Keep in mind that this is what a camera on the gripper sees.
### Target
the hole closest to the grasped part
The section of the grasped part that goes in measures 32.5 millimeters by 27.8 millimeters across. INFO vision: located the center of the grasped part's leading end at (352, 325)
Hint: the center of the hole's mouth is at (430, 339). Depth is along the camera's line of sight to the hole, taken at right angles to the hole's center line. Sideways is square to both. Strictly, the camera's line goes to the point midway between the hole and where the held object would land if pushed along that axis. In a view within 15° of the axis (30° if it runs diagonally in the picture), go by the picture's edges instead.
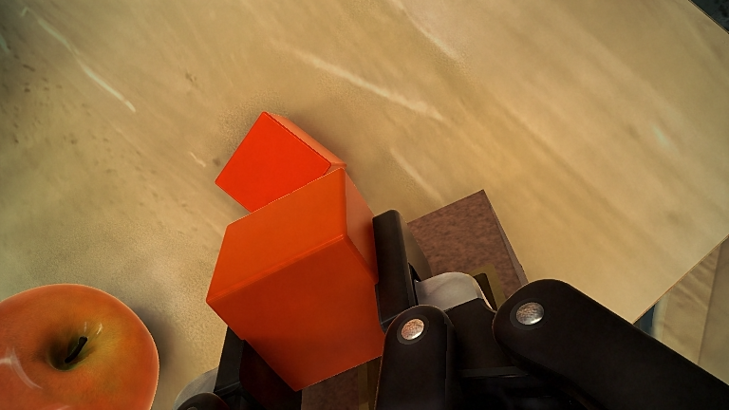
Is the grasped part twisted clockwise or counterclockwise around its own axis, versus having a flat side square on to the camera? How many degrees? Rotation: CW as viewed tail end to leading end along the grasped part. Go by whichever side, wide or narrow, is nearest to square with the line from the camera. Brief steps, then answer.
Across its leading end, its midline runs from (295, 350) to (412, 299)
Square to the camera, that would run from (298, 369) to (404, 283)
So it's rolled about 24° clockwise
=> clockwise, 24 degrees

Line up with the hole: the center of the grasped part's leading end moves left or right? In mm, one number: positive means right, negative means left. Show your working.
Leading end at (352, 325), hole at (430, 339)
Gap along the axis ≈ 17.9 mm
Pushed straight in, it lands at (385, 369)
Its miss has a component of 54.2 px left
Scale that way ≈ 3.91 px/mm
Offset = 54.2 / 3.91 = 13.9 mm
=> 13.9
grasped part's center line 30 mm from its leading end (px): (284, 237)
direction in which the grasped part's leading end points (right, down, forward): [0.48, 0.74, 0.48]
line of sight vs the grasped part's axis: 52 degrees
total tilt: 1 degree
